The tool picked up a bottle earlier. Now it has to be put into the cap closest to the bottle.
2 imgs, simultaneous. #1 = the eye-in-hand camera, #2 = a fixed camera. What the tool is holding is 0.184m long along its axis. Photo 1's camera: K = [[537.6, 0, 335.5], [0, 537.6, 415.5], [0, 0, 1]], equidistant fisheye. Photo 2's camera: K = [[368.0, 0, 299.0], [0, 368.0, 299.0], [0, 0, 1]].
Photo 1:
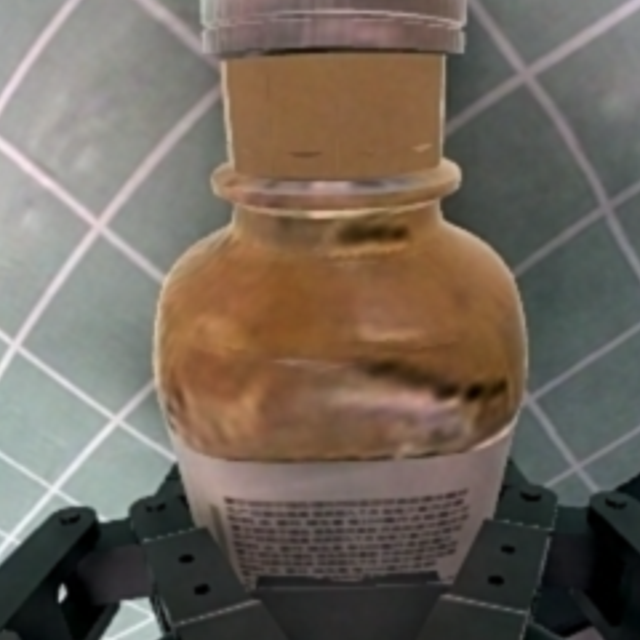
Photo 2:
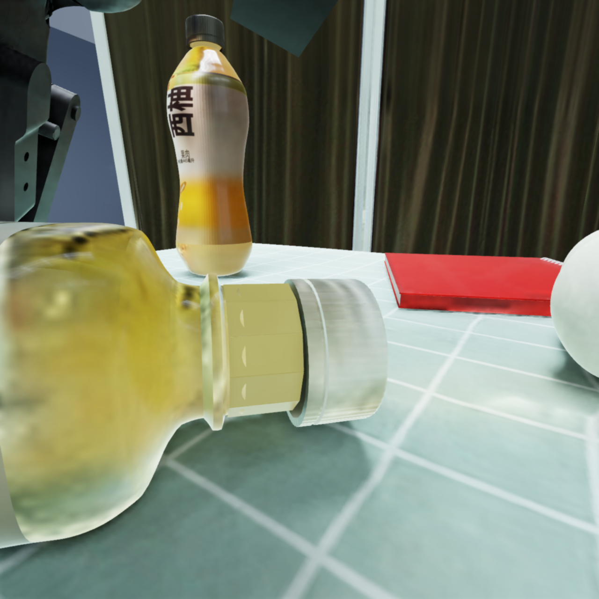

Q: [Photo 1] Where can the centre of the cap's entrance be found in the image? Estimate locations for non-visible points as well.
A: (333, 47)
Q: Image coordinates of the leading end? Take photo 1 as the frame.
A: (333, 52)
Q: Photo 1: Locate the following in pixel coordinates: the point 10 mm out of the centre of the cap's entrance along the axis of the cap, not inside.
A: (333, 104)
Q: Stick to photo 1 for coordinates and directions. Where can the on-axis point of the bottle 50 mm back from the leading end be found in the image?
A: (338, 322)
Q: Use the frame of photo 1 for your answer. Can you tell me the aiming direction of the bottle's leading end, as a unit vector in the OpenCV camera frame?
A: [-0.02, -0.78, -0.62]
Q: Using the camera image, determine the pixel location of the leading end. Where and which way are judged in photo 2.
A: (286, 344)
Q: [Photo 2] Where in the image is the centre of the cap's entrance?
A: (289, 351)
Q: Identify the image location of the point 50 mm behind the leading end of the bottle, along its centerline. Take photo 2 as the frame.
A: (91, 357)
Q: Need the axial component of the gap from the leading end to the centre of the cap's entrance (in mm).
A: 0.9 mm
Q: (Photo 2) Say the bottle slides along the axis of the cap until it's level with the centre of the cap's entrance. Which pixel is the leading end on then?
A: (289, 344)
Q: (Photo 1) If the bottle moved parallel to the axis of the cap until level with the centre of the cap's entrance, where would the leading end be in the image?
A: (333, 47)
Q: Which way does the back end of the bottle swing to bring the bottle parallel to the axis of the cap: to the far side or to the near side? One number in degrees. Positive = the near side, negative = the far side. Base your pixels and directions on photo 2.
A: -1
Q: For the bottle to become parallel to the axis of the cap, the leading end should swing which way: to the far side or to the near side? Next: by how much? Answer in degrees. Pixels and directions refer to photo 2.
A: near side, 1 degree
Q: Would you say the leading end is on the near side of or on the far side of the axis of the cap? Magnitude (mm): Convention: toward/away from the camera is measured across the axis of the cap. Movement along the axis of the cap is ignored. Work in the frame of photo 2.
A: near side, 0.6 mm
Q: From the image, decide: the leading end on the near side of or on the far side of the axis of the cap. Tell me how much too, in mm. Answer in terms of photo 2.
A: near side, 0.6 mm
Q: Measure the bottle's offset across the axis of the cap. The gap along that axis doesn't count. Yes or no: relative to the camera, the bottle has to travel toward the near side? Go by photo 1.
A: No
